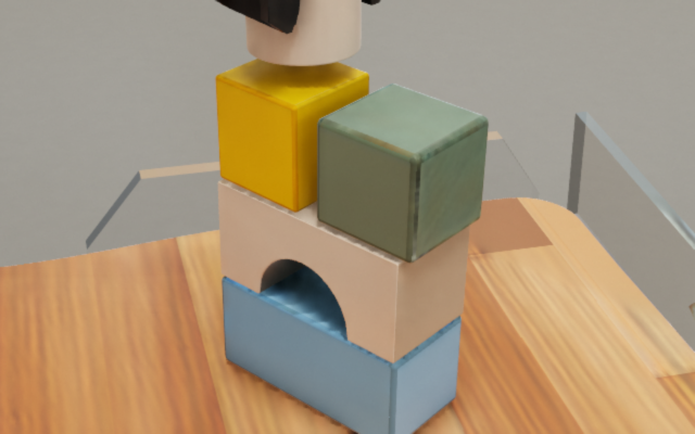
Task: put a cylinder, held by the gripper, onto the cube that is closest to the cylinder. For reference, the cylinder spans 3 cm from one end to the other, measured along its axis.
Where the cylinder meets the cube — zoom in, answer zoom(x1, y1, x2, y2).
zoom(160, 0, 450, 290)
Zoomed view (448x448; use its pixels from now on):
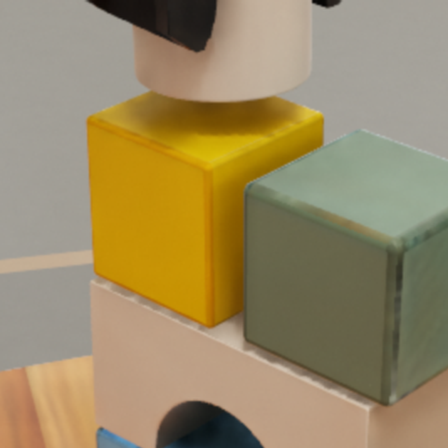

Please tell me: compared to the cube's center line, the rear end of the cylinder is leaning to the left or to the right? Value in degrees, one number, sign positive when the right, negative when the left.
-1

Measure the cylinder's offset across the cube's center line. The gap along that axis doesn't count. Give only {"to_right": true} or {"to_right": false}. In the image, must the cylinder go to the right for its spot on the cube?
{"to_right": false}

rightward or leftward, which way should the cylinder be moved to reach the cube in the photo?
leftward

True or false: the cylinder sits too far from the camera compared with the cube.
True

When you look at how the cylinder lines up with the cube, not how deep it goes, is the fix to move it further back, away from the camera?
No

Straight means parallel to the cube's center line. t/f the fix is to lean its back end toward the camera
true

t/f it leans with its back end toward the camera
false
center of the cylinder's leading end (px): (223, 72)
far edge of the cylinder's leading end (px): (222, 43)
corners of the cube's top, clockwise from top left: (82, 113), (203, 66), (328, 111), (208, 164)
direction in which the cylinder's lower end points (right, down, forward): [0.00, 0.89, 0.46]
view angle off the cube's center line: 67 degrees
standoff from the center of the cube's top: 5.7 mm
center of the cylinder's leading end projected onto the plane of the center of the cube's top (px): (223, 104)
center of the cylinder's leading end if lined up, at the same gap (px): (205, 79)
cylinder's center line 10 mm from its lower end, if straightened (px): (222, 13)
